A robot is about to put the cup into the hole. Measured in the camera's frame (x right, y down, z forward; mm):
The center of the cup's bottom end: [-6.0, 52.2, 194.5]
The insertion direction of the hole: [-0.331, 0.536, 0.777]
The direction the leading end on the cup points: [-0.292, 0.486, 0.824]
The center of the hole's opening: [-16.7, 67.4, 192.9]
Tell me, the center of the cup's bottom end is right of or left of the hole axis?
Right

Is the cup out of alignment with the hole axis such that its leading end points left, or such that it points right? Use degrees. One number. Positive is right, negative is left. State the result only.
2

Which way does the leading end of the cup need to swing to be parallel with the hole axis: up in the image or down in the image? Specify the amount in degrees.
Down, 4 degrees

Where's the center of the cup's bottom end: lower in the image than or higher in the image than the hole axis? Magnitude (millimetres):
Higher, 13 mm
